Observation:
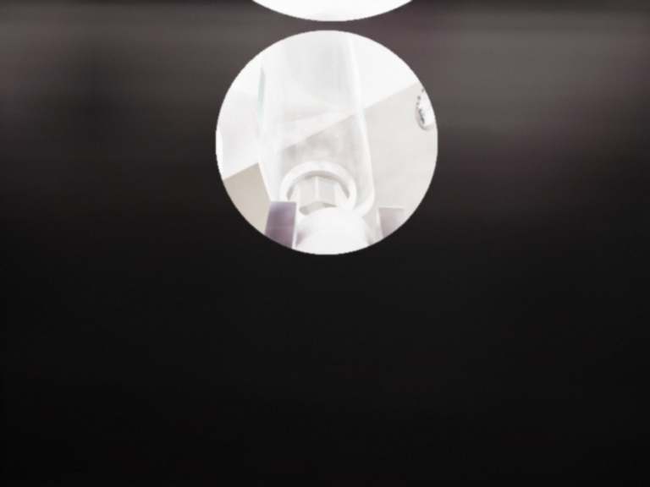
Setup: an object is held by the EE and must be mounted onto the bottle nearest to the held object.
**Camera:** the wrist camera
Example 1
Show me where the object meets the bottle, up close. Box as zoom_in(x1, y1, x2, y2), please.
zoom_in(250, 140, 430, 320)
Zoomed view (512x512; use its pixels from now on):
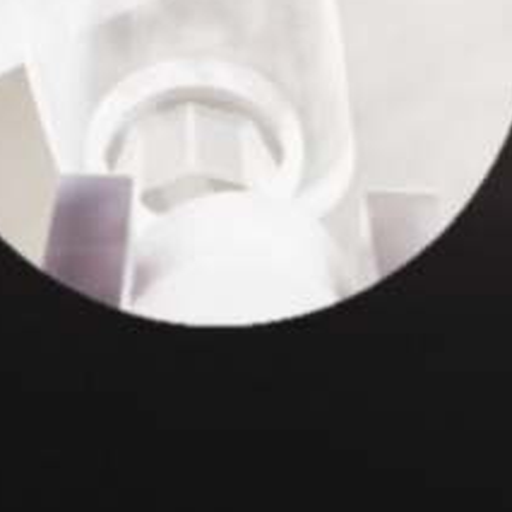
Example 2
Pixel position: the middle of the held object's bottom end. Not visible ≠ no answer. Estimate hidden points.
(235, 304)
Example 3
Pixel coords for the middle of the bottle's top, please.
(196, 230)
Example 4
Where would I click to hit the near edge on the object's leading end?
(231, 190)
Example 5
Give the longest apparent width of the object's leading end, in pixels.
239
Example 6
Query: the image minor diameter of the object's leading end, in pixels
223
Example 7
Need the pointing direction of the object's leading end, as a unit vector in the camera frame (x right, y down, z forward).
[0.00, -0.35, 0.94]
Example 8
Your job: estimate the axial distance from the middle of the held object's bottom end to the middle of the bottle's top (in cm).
1.98
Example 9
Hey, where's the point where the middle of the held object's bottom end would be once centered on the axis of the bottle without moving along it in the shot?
(200, 353)
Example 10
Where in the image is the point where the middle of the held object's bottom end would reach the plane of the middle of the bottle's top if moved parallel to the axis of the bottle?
(229, 183)
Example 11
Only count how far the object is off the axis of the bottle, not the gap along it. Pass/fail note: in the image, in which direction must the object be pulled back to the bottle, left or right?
Left
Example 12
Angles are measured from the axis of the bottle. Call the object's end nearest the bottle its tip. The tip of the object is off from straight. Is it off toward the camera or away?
away
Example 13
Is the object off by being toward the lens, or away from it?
Toward the lens, 6.0 mm.
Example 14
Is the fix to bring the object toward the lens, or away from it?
Away from the lens, 6.0 mm.
